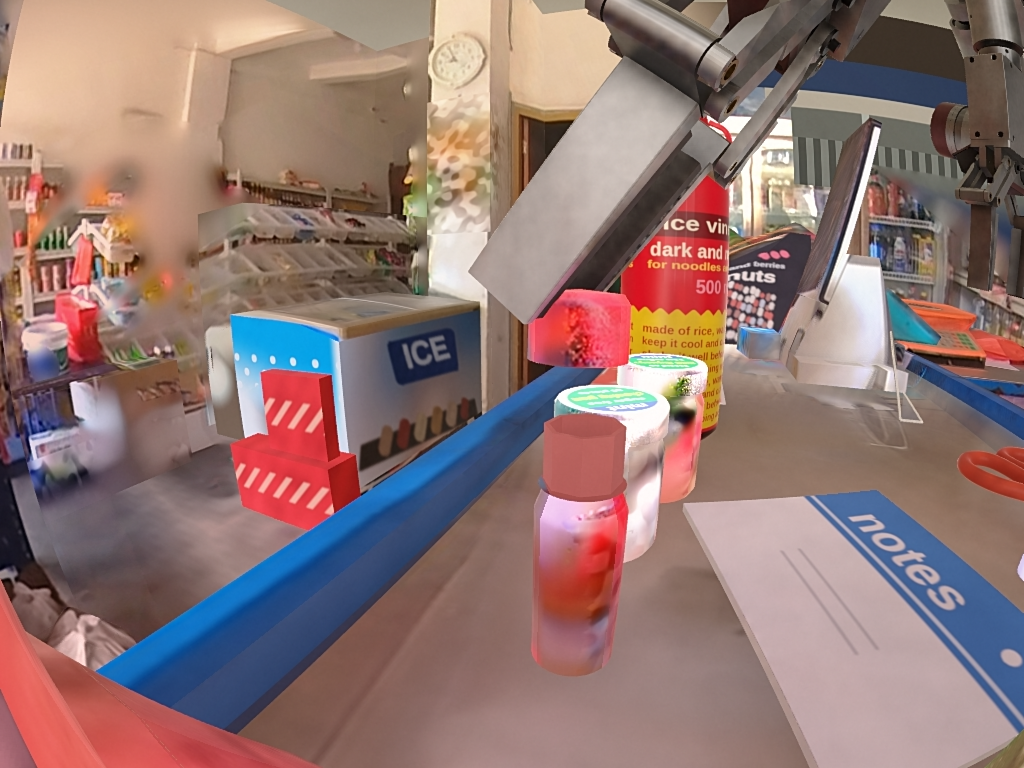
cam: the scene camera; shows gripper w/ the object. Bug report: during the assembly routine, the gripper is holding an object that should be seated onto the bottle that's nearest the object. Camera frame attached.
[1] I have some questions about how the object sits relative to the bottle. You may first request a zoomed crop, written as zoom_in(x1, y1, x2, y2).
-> zoom_in(410, 250, 680, 520)
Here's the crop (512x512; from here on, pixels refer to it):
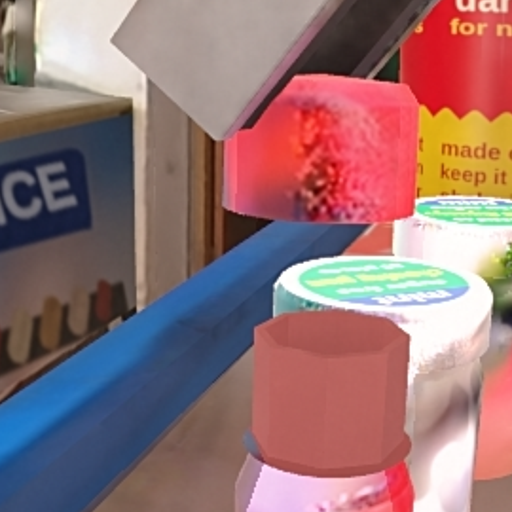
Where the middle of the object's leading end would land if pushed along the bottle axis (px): (315, 323)
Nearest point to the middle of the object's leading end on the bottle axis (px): (336, 216)
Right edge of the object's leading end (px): (414, 214)
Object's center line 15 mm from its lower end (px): (322, 110)
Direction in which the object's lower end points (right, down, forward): [-0.02, 0.98, 0.18]

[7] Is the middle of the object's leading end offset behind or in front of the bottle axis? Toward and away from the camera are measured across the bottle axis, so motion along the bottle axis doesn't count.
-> Behind

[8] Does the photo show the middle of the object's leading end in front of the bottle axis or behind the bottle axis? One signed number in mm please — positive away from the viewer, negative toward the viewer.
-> +4.0

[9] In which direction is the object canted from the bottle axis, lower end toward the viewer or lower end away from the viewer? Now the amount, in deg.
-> 4° toward

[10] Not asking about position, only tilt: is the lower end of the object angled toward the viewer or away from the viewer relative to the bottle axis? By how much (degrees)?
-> 4° toward

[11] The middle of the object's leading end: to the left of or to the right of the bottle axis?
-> Left

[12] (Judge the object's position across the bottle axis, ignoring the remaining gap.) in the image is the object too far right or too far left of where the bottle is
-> too far left
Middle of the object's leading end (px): (318, 210)
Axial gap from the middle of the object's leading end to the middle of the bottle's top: 17.8 mm
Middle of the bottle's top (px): (332, 331)

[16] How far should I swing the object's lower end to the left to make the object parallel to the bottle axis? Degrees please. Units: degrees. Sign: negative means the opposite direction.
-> -1
